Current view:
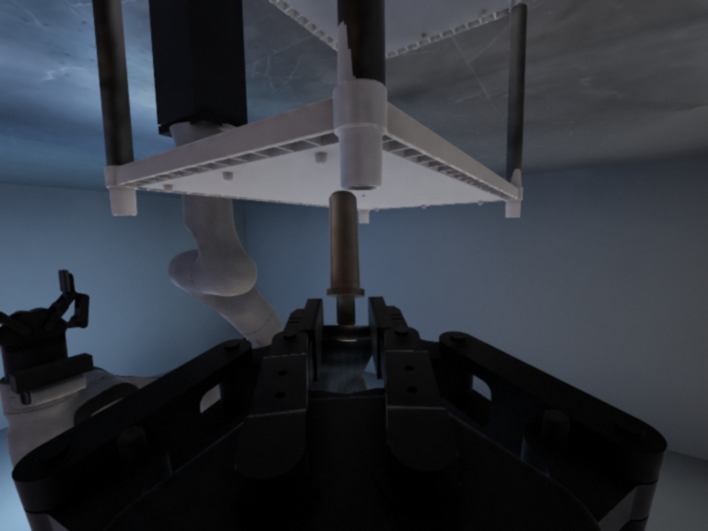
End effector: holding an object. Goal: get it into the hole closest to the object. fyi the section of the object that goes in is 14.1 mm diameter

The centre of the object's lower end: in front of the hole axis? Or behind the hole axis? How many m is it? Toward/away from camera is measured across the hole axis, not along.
Unclear from this view: probably between 0.0000 m and 0.0140 m behind. I'd look again from closer, or from another side.
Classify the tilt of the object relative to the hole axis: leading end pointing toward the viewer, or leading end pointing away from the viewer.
away
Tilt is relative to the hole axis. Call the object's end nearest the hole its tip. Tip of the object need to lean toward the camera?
Yes
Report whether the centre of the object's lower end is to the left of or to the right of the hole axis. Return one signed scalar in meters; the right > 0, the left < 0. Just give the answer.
-0.0093
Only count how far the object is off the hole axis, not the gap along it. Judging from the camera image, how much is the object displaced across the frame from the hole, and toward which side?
9.3 mm toward the left
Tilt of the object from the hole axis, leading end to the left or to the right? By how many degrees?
1° right
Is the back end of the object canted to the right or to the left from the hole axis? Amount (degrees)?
1° left
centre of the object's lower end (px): (342, 194)
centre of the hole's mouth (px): (361, 188)
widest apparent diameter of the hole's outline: 31 px
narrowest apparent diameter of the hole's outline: 4 px
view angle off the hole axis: 82°
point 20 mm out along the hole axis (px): (361, 229)
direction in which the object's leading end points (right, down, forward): [0.00, -0.99, 0.13]
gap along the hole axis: 0.0021 m
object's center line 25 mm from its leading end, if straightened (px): (343, 243)
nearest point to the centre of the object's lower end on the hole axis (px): (361, 192)
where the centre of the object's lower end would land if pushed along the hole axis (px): (342, 189)
